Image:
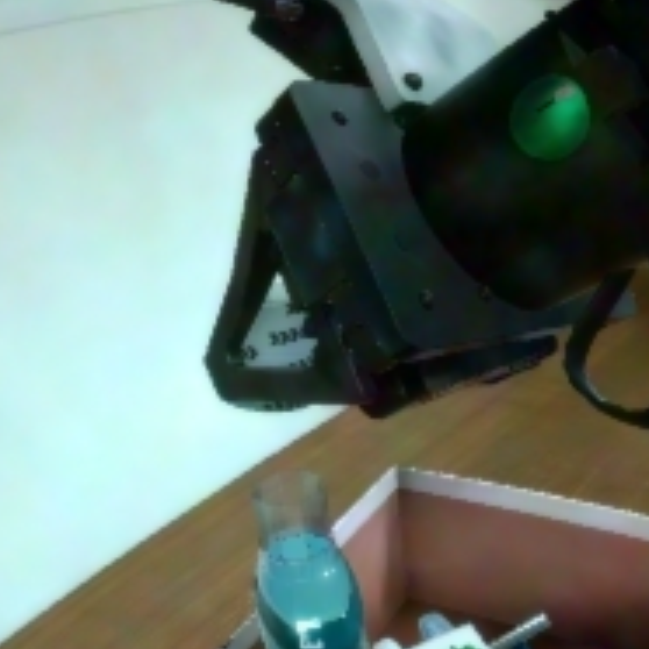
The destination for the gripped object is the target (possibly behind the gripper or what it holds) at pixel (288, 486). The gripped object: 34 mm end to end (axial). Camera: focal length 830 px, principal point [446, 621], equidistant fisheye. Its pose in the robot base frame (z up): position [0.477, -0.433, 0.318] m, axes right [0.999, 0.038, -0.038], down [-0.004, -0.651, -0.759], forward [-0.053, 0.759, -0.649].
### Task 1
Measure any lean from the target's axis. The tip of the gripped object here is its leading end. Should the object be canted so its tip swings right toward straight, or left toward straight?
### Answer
Right

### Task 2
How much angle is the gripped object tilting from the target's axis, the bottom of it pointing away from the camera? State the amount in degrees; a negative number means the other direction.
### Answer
-5

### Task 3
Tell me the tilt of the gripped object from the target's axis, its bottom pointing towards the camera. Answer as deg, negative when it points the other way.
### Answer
5

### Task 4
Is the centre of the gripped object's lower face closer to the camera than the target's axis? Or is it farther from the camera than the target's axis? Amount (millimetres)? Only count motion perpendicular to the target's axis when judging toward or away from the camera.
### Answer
Can't tell exactly from this view: somewhere between 14.0 mm closer and 3.0 mm closer. A closer look or another angle would help.

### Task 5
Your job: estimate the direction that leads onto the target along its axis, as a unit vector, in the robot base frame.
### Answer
[0.00, 0.00, -1.00]

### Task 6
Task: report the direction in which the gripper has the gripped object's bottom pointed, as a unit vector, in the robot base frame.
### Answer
[-0.16, -0.14, -0.98]

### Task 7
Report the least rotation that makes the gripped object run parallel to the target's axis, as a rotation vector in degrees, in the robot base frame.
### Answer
[8, -9, 0]

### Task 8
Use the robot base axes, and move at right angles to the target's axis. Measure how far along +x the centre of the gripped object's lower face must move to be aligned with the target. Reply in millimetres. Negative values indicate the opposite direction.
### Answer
-1.3
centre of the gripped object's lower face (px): [269, 396]
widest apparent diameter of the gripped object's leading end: 103 px
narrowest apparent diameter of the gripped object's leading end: 32 px
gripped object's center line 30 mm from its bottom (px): [274, 303]
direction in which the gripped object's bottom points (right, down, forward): [-0.13, 0.83, 0.54]
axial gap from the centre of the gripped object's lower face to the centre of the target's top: 39.0 mm
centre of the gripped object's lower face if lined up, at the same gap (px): [271, 384]
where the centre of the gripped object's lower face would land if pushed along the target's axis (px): [286, 500]
